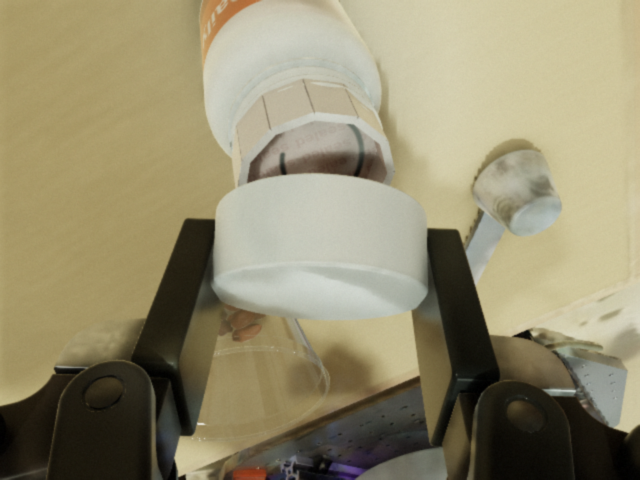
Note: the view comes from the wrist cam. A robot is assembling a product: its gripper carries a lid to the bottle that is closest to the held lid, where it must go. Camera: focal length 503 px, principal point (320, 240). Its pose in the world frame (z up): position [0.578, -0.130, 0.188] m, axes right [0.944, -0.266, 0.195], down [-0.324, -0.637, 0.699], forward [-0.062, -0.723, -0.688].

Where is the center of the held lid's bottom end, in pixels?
(321, 221)
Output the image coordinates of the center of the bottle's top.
(317, 183)
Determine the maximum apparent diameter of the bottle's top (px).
161 px
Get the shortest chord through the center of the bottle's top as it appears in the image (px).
123 px
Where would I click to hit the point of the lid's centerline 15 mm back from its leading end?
(318, 289)
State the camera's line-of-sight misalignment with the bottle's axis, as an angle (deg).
40°
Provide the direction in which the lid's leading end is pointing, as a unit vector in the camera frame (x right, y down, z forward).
[0.04, -0.94, 0.35]
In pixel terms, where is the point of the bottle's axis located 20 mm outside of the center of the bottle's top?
(335, 242)
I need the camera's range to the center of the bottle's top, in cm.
12.0 cm
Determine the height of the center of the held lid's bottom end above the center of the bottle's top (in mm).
15.0 mm
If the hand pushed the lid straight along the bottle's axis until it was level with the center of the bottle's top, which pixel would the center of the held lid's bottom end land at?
(308, 178)
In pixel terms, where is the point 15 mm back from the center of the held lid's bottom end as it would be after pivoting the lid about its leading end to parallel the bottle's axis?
(336, 274)
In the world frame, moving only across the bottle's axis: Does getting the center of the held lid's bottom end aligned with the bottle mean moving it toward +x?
Yes
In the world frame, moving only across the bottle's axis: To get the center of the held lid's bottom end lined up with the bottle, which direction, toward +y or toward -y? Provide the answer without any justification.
-y
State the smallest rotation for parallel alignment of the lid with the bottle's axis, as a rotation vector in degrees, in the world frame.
[-20, 19, 0]
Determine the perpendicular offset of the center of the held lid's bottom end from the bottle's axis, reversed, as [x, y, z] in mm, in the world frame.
[1.5, -2.3, 0.0]
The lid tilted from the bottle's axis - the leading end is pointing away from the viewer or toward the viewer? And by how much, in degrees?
Toward, 21°
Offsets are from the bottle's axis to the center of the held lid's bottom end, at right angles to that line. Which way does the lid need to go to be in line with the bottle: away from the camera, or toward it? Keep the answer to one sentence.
It needs to go away from the camera.
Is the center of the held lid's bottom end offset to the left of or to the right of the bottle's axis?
Left
